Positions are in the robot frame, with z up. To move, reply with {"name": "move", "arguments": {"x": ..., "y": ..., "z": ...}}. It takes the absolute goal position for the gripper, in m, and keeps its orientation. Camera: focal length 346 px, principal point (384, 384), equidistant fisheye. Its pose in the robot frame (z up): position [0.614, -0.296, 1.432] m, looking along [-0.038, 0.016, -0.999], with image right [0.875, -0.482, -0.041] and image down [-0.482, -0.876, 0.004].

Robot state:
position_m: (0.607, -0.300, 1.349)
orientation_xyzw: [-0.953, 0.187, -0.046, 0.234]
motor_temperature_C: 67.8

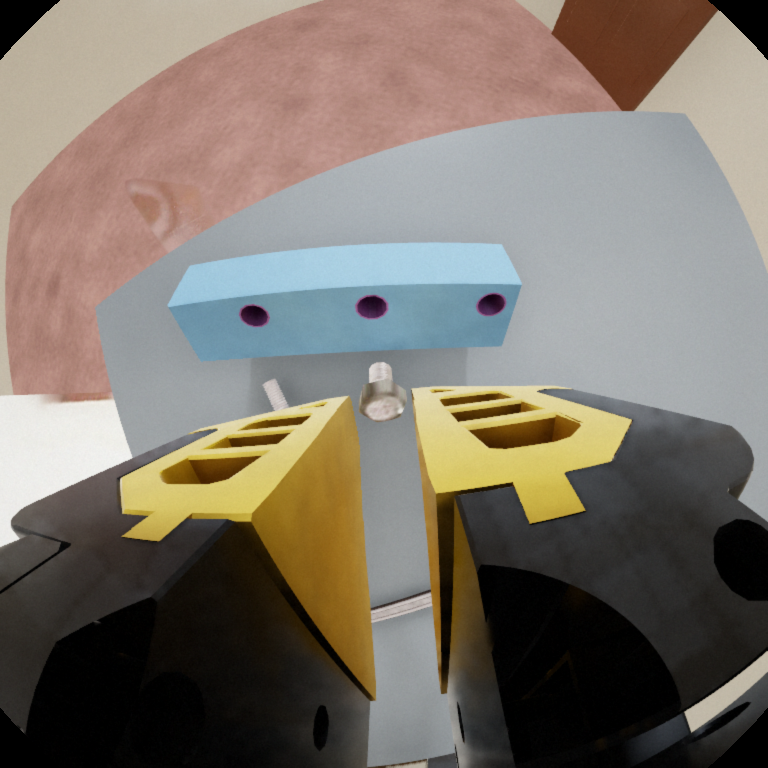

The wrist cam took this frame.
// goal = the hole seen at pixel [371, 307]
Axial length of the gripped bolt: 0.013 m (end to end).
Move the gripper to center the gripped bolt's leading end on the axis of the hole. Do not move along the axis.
{"name": "move", "arguments": {"x": 0.611, "y": -0.290, "z": 1.364}}
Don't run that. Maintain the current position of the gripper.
{"name": "move", "arguments": {"x": 0.607, "y": -0.300, "z": 1.349}}
